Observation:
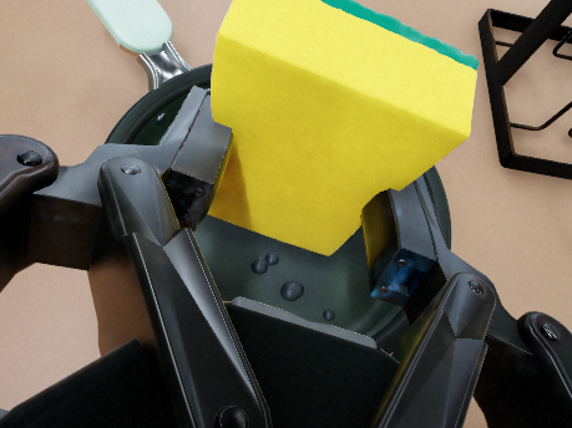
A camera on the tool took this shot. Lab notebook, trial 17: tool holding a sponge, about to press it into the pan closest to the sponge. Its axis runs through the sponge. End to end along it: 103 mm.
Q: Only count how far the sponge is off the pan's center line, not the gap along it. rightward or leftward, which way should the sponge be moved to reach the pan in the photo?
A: rightward

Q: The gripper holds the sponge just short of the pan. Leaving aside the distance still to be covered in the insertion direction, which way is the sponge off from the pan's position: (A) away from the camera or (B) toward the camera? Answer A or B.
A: B

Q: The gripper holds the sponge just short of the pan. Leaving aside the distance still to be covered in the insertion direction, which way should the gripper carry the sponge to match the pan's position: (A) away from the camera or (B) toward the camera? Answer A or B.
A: A

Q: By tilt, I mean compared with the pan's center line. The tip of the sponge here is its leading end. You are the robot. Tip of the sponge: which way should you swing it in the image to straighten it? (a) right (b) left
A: a
